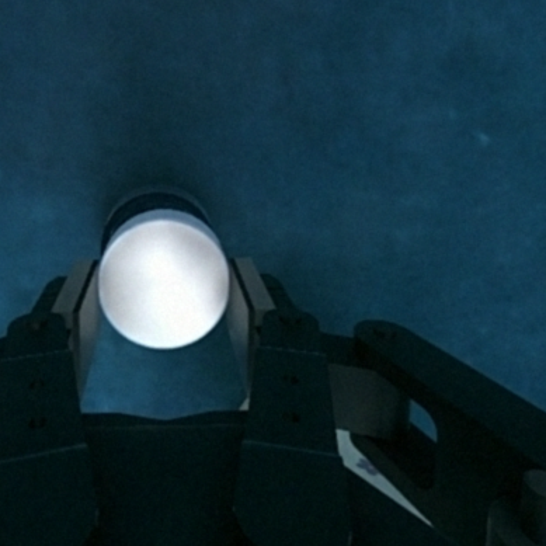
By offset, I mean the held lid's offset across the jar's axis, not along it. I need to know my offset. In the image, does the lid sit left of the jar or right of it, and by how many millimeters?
Right of it, 1.9 mm
